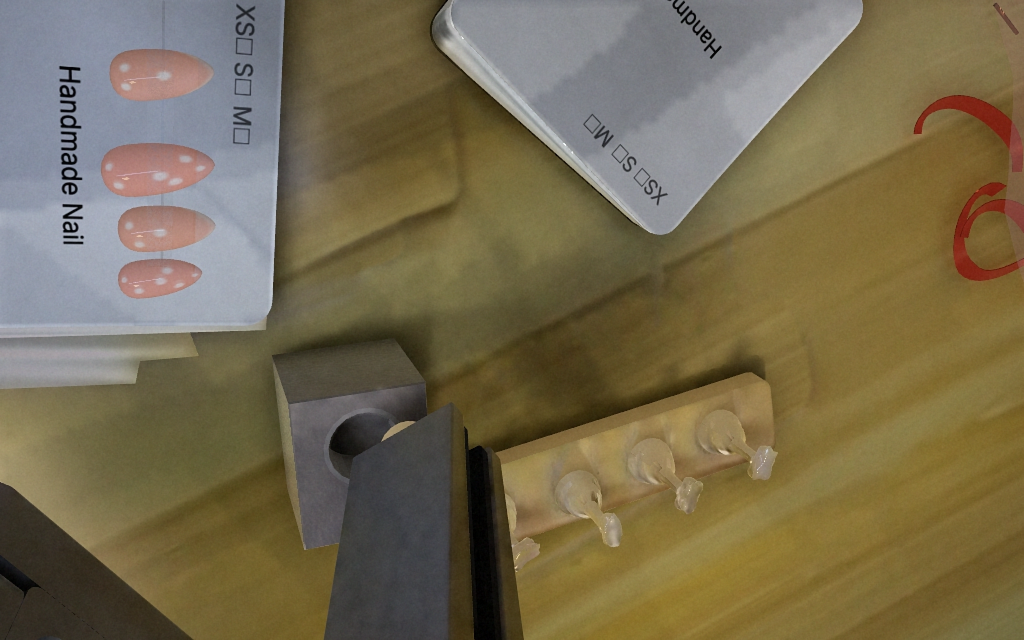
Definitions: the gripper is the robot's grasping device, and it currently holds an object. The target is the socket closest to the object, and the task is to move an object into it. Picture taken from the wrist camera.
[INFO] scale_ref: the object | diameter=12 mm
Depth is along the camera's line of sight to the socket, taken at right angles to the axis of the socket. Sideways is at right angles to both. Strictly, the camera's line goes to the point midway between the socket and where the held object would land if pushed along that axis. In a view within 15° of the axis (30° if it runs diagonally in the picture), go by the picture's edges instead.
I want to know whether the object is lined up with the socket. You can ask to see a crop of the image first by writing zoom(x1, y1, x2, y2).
zoom(270, 330, 490, 550)
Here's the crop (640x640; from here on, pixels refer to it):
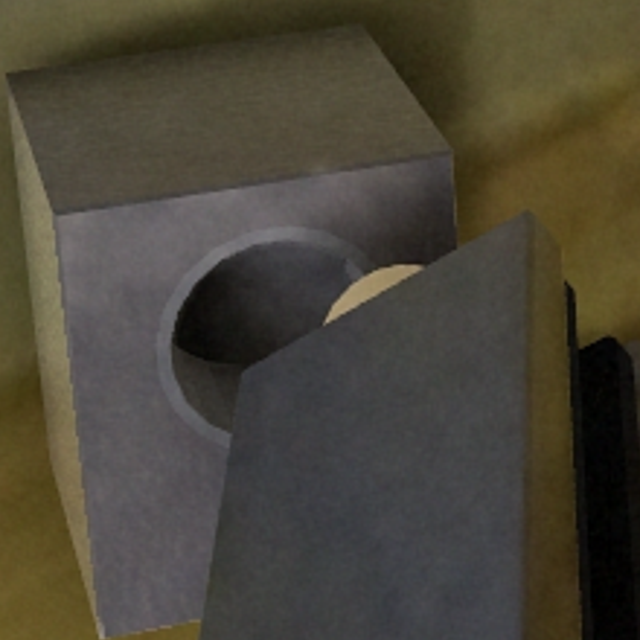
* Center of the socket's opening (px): (278, 341)
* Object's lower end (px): (395, 348)
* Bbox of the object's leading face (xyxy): [314, 264, 474, 431]
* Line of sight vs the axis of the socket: 25.6°
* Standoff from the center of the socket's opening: 10 mm
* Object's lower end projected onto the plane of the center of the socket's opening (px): (365, 295)
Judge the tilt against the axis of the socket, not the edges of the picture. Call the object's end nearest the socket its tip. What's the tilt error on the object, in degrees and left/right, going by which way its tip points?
12.3° left
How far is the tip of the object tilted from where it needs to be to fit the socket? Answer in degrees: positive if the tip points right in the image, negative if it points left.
-12.3°
